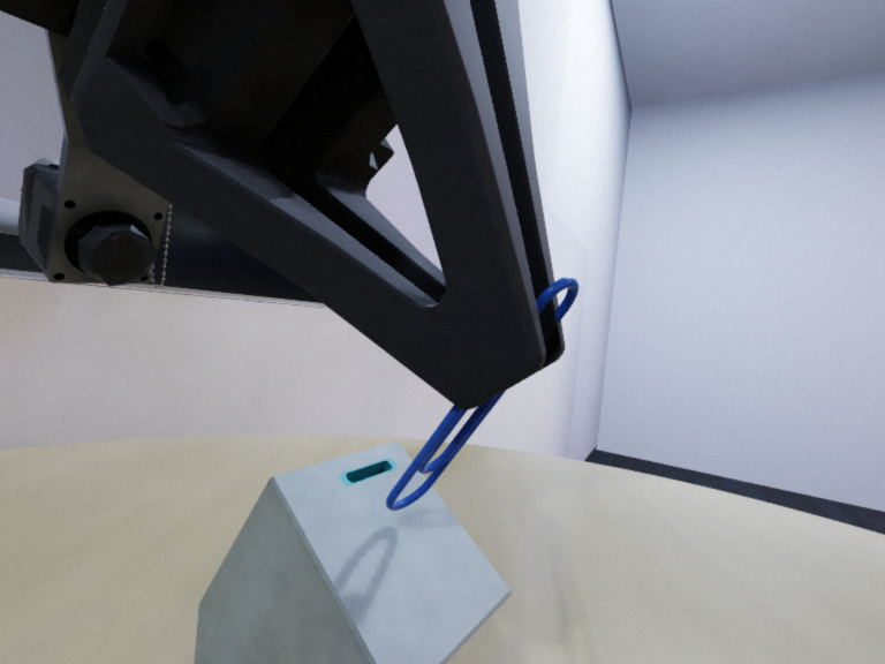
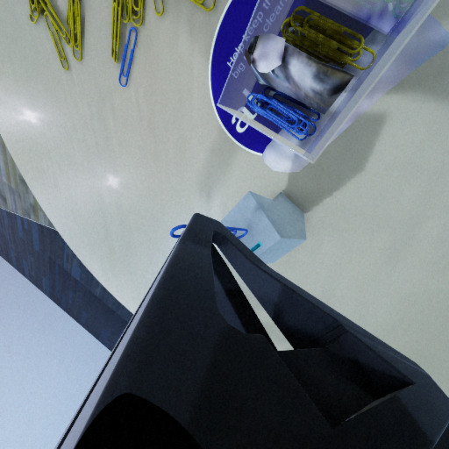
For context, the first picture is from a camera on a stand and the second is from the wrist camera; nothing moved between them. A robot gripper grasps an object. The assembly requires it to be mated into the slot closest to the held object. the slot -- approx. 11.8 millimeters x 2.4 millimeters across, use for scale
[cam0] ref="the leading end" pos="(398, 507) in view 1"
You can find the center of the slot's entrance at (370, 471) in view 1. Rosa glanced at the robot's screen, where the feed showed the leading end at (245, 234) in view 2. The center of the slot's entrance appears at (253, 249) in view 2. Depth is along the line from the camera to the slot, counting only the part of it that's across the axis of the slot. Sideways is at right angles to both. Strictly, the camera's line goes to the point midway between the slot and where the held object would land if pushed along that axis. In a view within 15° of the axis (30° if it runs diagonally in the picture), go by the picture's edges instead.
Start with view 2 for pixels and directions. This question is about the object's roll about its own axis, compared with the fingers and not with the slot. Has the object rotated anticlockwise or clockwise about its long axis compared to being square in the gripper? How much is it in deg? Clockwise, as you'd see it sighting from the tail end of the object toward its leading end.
12° clockwise
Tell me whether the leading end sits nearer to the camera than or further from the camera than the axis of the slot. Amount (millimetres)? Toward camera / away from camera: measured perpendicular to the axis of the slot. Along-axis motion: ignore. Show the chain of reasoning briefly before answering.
View 2: leading end at (245, 234), slot at (253, 249)
View 1: leading end at (398, 507), slot at (370, 471)
Let g be the gap along the axis, d the offset away from view 2's camera, and s the offset downward in view 2
s ≈ -9.1 mm
In view 2 it looks 4.4 mm out along the axis: 0.56 g + 0.83 d + 0.06 s = 4.4
In view 1 it looks 7.9 mm across the axis (right is positive): 0.89 d - 0.45 s = 7.9
Solving: g = 2.5 mm, d = 4.3 mm
Final answer: 4.3 mm further
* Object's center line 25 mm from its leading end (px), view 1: (472, 408)
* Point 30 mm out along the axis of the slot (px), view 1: (449, 356)
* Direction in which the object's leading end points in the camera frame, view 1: [-0.51, 0.78, 0.36]
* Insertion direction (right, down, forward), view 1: [-0.52, 0.77, 0.37]
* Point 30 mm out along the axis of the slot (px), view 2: (218, 250)
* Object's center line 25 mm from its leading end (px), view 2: (216, 232)
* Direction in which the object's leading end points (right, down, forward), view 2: [0.68, 0.08, 0.73]
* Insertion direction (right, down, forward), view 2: [0.68, 0.09, 0.72]
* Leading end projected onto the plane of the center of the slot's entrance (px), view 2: (247, 234)
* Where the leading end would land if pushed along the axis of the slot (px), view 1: (391, 516)
